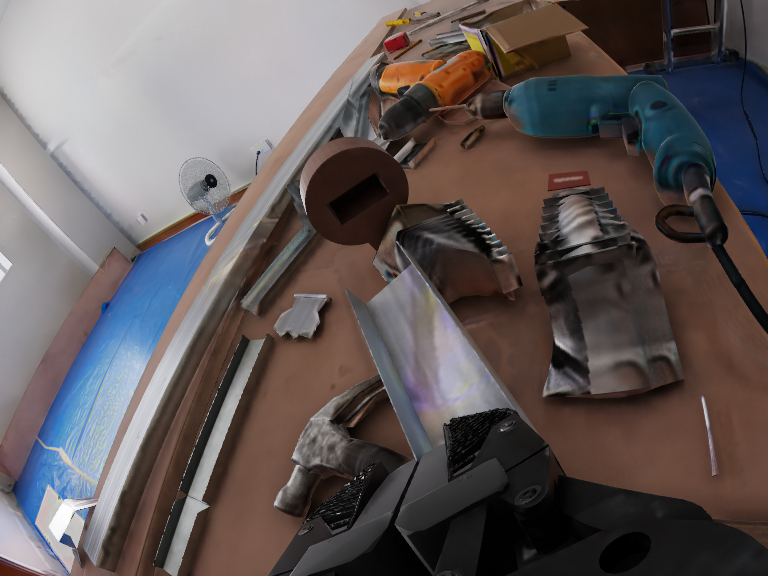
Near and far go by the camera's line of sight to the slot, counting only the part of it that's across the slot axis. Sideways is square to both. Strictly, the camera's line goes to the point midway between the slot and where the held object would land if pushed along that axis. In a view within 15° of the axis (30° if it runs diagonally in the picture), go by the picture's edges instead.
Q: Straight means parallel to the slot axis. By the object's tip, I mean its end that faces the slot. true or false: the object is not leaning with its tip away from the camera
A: false
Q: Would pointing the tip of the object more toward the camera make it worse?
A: No
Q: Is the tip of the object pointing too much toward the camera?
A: No
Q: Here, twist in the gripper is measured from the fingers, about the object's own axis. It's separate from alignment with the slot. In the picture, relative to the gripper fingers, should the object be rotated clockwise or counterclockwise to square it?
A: It should be rotated clockwise.
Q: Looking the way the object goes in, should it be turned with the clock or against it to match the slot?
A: With it
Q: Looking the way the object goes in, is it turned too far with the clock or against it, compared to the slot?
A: Against it
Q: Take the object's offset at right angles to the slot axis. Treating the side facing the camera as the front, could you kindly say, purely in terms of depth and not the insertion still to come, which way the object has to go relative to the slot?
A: Toward the front
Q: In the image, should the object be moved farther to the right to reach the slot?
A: Yes
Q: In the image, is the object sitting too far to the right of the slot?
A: No
